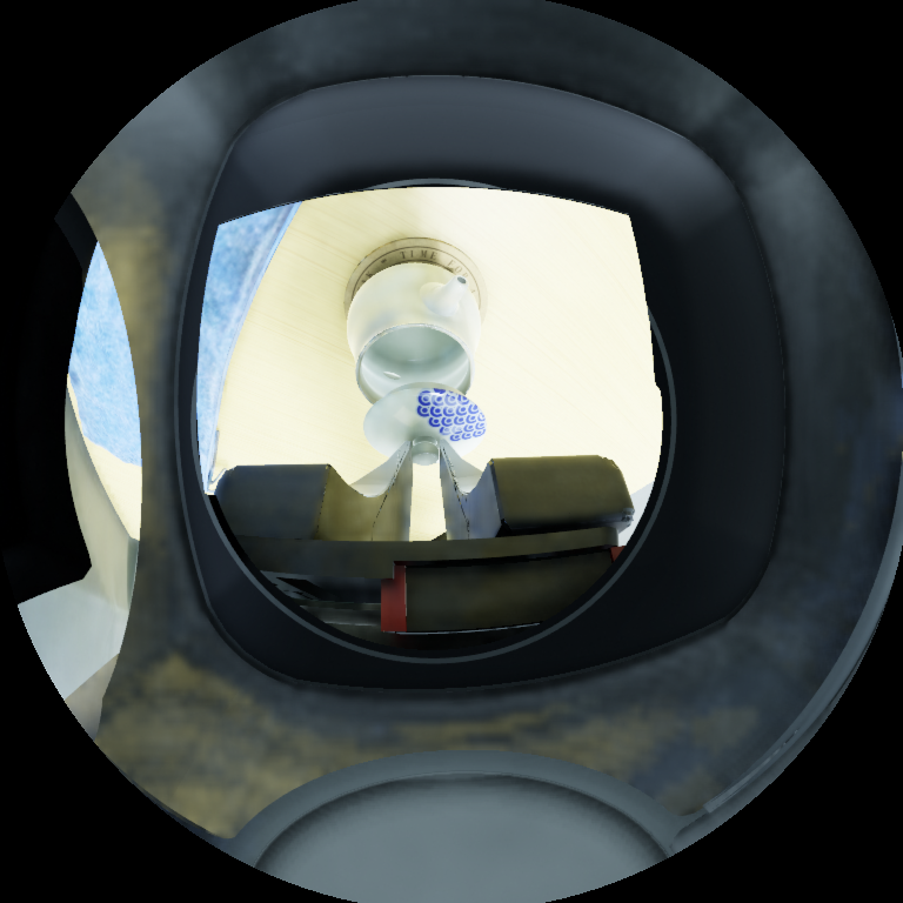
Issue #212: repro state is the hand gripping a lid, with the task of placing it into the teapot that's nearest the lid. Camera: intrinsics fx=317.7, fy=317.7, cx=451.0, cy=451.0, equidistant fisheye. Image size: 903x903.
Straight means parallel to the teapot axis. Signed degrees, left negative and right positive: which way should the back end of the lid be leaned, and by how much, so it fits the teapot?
+3°
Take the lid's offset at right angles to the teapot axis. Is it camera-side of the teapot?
No.
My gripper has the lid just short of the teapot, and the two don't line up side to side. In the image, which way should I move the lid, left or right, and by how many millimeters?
Left, 3.8 mm
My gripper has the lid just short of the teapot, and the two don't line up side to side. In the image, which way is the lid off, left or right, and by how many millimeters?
Right, 3.8 mm
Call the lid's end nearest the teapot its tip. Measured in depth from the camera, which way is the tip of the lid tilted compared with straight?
Toward the camera
